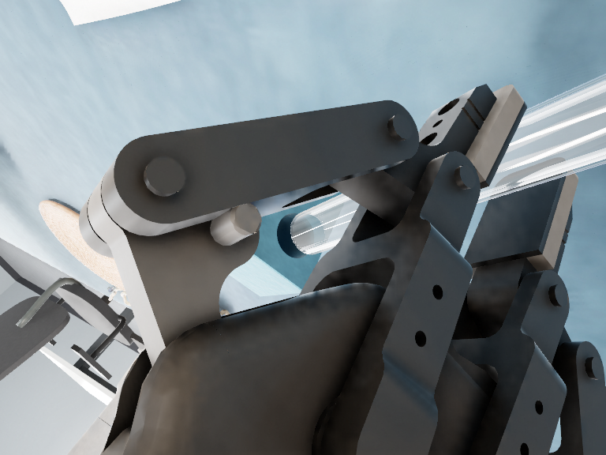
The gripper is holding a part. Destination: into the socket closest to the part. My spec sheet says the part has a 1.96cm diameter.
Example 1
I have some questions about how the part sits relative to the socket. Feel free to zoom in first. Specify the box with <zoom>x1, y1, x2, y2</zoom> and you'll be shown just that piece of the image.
<zoom>260, 180, 380, 300</zoom>
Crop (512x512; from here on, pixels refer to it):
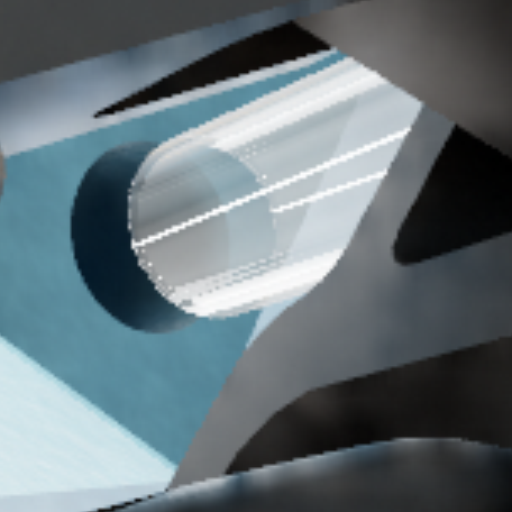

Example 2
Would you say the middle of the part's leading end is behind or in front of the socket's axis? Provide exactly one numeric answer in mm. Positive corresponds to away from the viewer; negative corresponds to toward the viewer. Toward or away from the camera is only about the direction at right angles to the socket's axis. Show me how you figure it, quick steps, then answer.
Leading end at (205, 226), socket at (152, 236)
Gap along the axis ≈ 2.0 mm
Pushed straight in, it lands at (194, 229)
Its miss has a component of 42.5 px away from the viewer
Scale that way ≈ 7.63 px/mm
Offset = 42.5 / 7.63 = 5.6 mm
=> 5.6

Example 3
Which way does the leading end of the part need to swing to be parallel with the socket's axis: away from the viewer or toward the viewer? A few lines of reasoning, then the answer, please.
If it were straight, the part would be seen about 38° from end-on
It's seen about 36° from end-on
Its back end leans 38 - 36 = 2° toward the viewer, so its leading end points away from the viewer
=> toward

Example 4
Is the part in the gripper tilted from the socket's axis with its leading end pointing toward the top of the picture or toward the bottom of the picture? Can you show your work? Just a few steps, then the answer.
Leading end at (205, 226)
20 mm back along its center line: (320, 182)
If it were straight, that would be at (328, 194)
The difference has a component of 14.2 px toward the top of the picture
At about 10.32 px/mm, that's 14.2 / 10.32 = 1.4 mm
Its back end leans asin(1.4 / 20) = 4° that way, so its leading end points toward the bottom of the picture
=> down
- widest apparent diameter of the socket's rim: 195 px
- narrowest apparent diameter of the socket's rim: 156 px
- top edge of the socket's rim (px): (128, 142)
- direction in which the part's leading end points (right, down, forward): [-0.55, 0.22, 0.81]
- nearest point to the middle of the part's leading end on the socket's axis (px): (163, 233)
